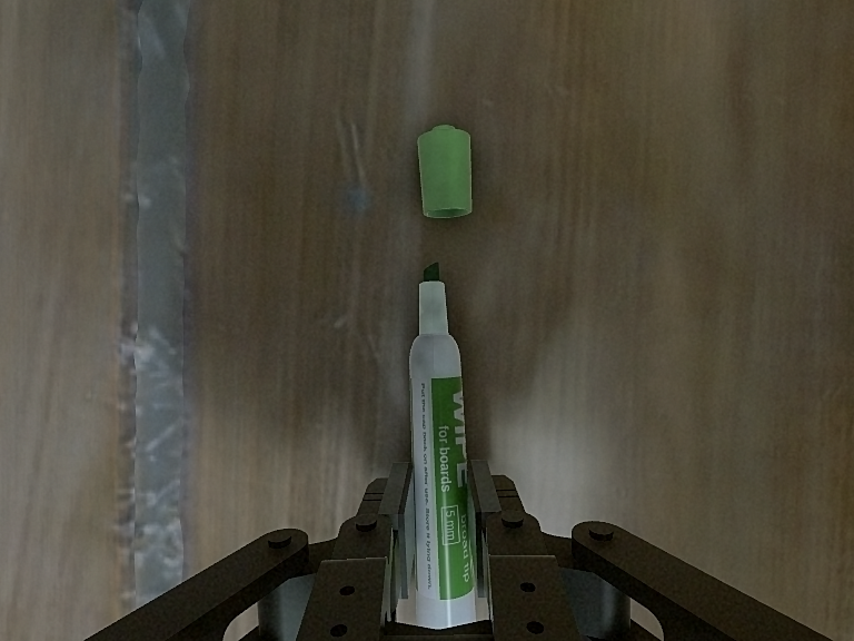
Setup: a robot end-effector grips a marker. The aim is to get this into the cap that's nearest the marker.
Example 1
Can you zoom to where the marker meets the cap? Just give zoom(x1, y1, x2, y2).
zoom(320, 140, 540, 360)
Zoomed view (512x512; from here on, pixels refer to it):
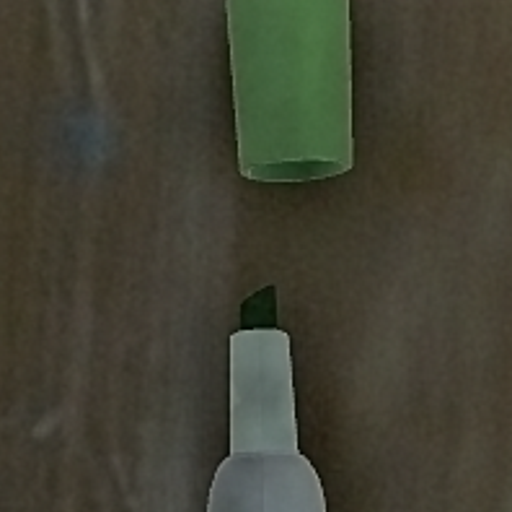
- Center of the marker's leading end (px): (263, 284)
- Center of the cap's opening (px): (296, 170)
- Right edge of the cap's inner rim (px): (344, 167)
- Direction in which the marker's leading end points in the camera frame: [-0.04, -1.00, 0.06]
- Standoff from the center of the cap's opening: 15.8 mm
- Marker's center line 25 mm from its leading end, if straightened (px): (273, 467)
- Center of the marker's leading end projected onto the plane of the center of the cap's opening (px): (257, 169)

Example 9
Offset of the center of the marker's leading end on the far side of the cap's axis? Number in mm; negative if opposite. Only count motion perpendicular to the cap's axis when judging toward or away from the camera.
-2.4

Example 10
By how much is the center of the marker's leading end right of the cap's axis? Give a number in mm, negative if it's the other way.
-5.4
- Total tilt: 5°
